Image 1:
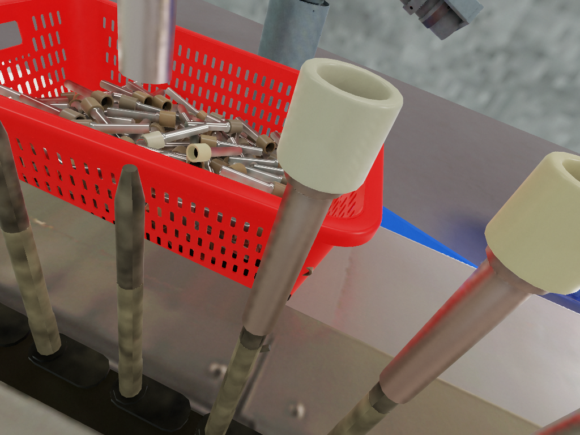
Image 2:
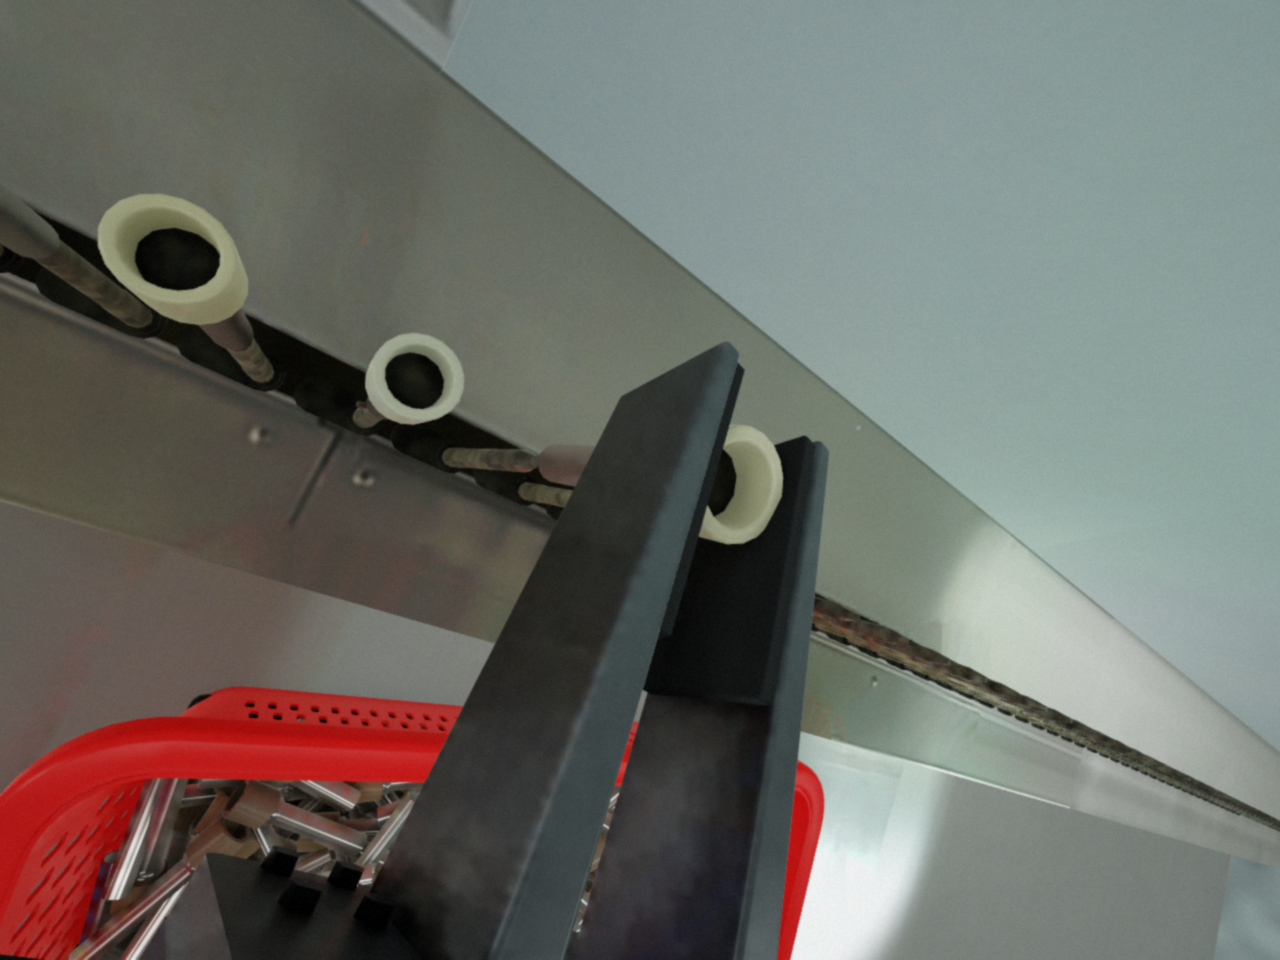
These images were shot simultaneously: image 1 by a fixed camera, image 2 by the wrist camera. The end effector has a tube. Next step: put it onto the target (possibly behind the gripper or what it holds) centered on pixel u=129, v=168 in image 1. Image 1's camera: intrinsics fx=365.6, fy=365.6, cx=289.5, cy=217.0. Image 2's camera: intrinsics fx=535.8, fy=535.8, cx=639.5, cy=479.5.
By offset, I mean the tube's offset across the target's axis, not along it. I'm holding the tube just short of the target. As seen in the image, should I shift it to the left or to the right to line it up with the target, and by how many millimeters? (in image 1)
To the left, 4 mm
